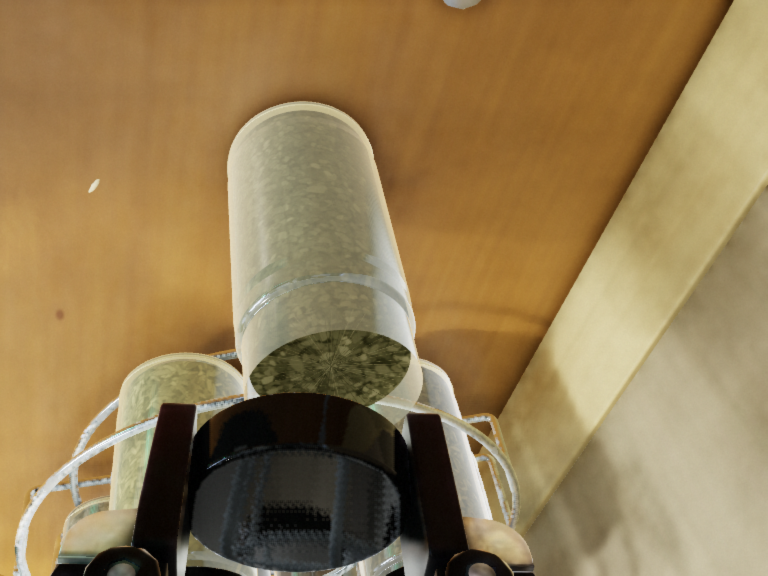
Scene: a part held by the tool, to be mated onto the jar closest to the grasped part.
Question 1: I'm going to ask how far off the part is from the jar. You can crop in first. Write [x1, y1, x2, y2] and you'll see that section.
[60, 156, 480, 576]
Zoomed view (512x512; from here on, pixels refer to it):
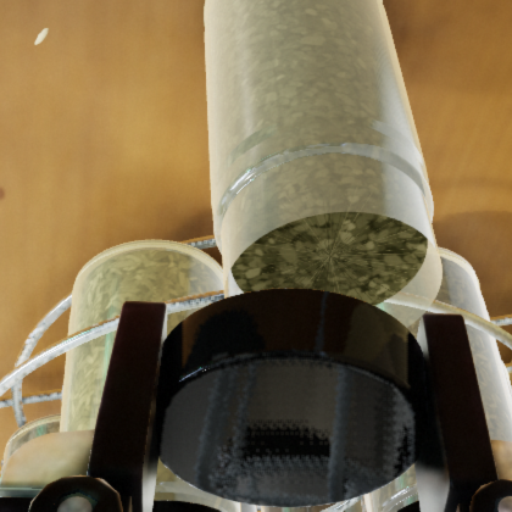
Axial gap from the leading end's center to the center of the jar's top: 23 mm
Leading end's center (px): (292, 373)
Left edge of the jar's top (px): (229, 269)
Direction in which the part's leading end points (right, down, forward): [-0.05, -0.68, 0.73]
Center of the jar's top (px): (330, 255)
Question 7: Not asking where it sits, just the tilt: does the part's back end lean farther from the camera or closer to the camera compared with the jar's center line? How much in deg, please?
Closer, 1.1°
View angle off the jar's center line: 49.1°
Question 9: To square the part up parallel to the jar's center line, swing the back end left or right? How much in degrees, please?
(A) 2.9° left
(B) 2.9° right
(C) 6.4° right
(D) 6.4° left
C
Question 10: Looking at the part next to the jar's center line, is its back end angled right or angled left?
Left
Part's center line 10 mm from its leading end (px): (290, 424)
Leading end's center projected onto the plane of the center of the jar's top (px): (281, 268)
